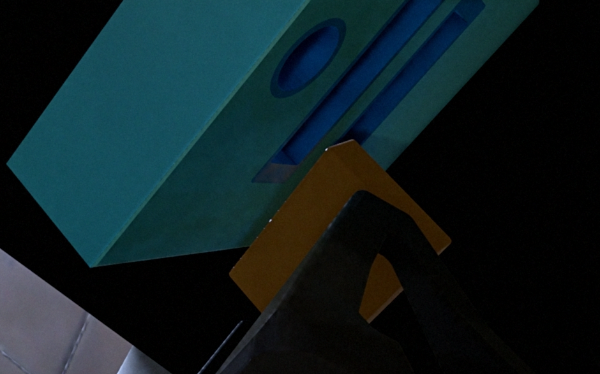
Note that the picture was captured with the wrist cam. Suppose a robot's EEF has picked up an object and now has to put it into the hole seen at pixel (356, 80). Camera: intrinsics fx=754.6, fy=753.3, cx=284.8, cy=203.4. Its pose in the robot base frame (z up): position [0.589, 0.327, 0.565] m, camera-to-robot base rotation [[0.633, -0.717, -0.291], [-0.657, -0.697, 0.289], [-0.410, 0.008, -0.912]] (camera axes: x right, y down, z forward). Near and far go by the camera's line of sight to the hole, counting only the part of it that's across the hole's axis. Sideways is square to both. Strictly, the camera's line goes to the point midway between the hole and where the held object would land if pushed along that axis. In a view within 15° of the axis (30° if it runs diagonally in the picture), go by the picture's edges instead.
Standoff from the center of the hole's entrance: 3.1 mm
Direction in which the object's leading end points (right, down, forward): [-0.65, -0.72, 0.24]
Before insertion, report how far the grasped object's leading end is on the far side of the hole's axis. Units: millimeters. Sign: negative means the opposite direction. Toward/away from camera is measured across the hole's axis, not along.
22.8
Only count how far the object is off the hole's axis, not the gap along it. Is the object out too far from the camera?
Yes
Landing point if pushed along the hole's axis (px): (279, 200)
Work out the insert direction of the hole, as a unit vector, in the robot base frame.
[0.00, 1.00, 0.00]
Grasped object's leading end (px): (287, 208)
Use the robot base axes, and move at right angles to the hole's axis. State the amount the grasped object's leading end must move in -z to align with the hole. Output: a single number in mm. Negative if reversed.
-15.1
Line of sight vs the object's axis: 76°
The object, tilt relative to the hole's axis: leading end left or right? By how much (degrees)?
1° right
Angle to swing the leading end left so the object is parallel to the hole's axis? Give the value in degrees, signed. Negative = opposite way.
1
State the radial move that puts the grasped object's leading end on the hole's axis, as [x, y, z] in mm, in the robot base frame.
[36.9, 0.0, 15.1]
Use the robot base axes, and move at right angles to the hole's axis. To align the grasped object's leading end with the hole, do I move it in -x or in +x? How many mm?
36.9 mm +x
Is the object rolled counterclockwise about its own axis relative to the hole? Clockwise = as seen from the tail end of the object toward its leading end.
Yes
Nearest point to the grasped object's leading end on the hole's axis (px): (366, 89)
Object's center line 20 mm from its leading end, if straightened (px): (341, 266)
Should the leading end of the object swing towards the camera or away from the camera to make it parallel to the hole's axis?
Away
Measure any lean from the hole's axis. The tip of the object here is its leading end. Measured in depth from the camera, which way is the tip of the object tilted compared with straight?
Toward the camera
